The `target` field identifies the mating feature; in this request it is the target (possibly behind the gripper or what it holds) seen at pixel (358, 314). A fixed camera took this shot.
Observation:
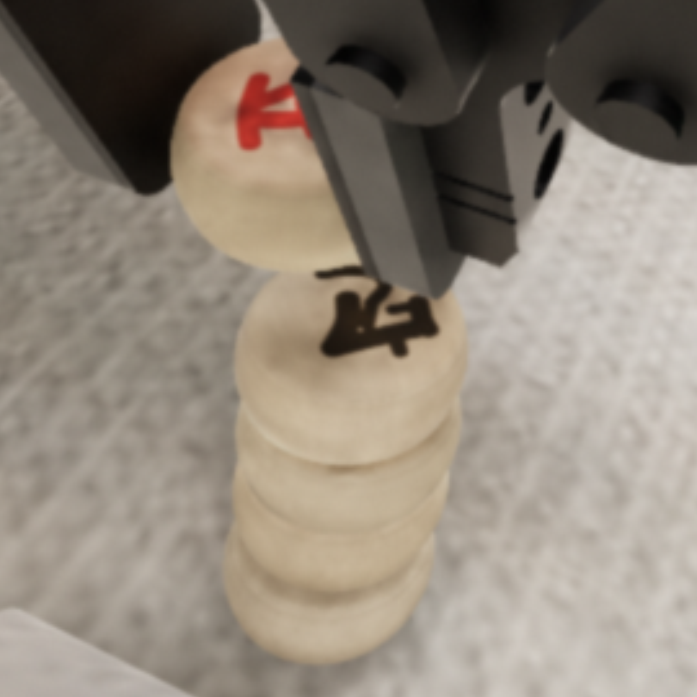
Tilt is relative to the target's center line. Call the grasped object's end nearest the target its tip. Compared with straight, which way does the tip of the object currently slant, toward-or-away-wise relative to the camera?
Away from the camera

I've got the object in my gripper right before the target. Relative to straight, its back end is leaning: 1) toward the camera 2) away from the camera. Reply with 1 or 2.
1

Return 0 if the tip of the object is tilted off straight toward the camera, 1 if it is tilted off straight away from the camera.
1

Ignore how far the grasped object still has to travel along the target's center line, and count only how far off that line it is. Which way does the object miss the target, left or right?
left

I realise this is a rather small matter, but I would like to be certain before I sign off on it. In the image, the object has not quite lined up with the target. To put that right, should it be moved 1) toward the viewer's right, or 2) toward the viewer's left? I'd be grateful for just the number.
1

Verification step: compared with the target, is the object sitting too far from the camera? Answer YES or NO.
NO

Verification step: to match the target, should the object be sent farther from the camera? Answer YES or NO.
YES

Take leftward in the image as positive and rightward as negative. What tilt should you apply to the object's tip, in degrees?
5°

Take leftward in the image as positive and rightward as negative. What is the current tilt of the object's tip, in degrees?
-5°

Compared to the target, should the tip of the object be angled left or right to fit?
Left.
